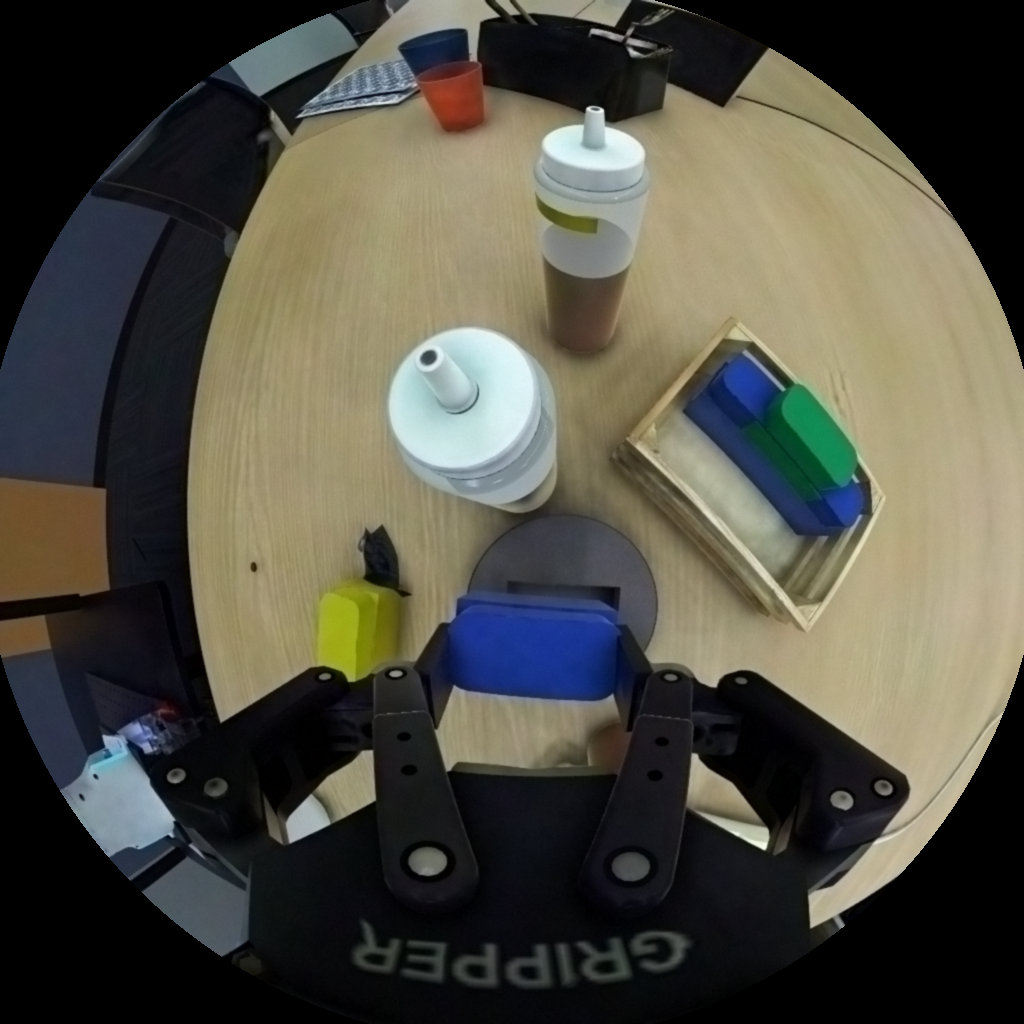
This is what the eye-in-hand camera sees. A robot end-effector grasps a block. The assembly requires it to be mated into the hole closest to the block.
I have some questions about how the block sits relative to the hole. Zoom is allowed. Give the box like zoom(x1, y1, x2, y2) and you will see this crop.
zoom(410, 480, 710, 780)
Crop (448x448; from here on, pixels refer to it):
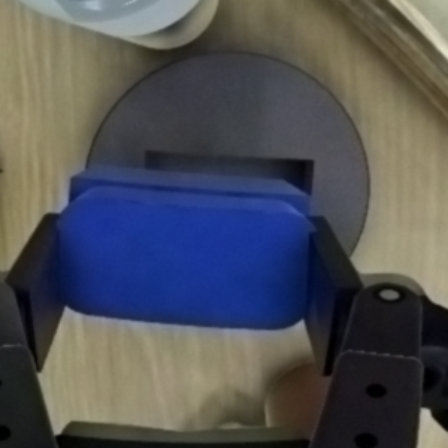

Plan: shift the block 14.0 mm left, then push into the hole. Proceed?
Not yet. That move goes the wrong way. Tilt the block's back end 3.7° left and 5.0° toward the bottom of the picture, pivoting on its leading end. Move the block 14.0 mm right. Then push it straight in.

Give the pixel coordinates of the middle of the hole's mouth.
(227, 197)

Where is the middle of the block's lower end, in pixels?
(185, 219)

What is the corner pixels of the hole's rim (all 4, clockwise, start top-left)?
(145, 149), (314, 159), (306, 241), (140, 231)

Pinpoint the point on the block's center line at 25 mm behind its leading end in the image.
(185, 235)

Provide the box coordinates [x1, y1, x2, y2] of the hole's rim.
[140, 149, 314, 241]

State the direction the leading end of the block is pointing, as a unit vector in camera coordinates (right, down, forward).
[0.05, 0.13, 0.99]

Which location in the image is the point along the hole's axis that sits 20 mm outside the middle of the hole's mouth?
(228, 210)

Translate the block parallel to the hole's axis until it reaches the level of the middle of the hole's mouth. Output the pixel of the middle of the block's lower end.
(190, 197)
